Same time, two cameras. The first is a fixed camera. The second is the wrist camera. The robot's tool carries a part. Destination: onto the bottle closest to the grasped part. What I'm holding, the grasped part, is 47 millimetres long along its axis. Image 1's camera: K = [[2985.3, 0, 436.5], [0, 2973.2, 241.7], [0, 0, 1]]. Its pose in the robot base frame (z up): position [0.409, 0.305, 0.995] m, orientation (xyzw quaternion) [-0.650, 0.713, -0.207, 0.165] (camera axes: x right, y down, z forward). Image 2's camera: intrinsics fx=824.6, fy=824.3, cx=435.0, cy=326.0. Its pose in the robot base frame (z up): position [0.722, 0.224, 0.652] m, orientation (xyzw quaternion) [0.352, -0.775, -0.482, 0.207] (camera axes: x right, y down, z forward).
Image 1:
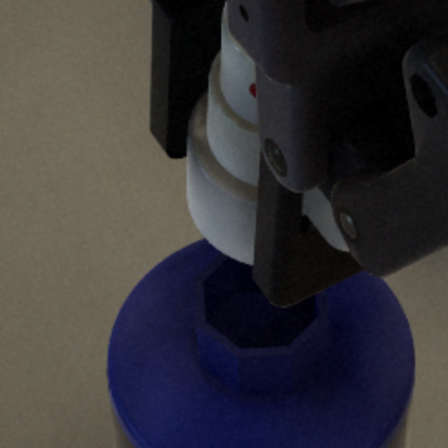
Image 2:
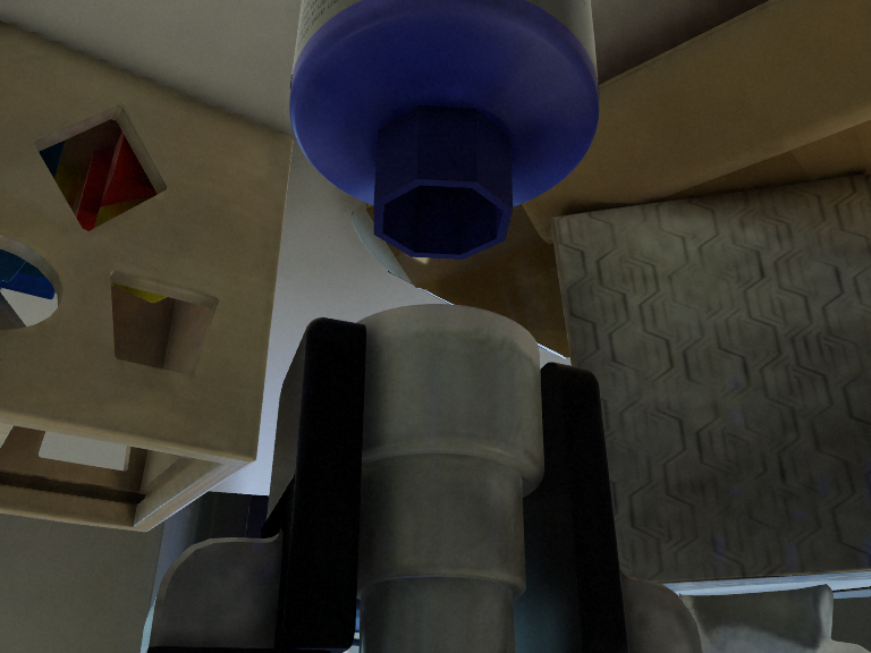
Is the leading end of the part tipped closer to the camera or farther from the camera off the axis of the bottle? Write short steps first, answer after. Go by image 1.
Leading end at (277, 194)
10 mm back along its center line: (279, 157)
If it were straight, that would be at (276, 159)
The difference has a component of 1.5 px farther from the camera
At about 5.63 px/mm, that's 1.5 / 5.63 = 0.3 mm
Its tail end leans asin(0.3 / 10) = 2° that way, so its leading end points closer to the camera
Answer: Closer

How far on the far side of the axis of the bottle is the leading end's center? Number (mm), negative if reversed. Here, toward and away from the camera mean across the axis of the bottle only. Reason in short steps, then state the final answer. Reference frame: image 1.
Image 1: leading end at (277, 194), bottle at (261, 297)
Image 2: leading end at (436, 354), bottle at (441, 222)
Let g be the gap along the axis, d the offset away from image 1's camera, and s the offset to the right in image 1
s ≈ 3.0 mm
In image 1 it looks 15.7 mm out along the axis: 0.49 g + 0.87 d - 0.01 s = 15.7
In image 2 it looks 17.6 mm out along the axis: 0.83 g - 0.43 d - 0.35 s = 17.6
Solving: g = 24.6 mm, d = 4.2 mm
Answer: 4.2
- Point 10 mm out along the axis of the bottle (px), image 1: (260, 266)
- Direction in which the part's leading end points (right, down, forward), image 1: [-0.07, 0.53, 0.84]
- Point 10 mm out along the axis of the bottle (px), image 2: (440, 279)
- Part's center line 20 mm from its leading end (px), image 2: (435, 499)
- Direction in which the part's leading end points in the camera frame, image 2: [0.01, -0.87, 0.49]
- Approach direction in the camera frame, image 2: [0.02, -0.89, 0.45]
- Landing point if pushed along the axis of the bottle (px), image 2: (439, 203)
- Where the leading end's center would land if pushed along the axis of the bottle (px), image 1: (279, 274)
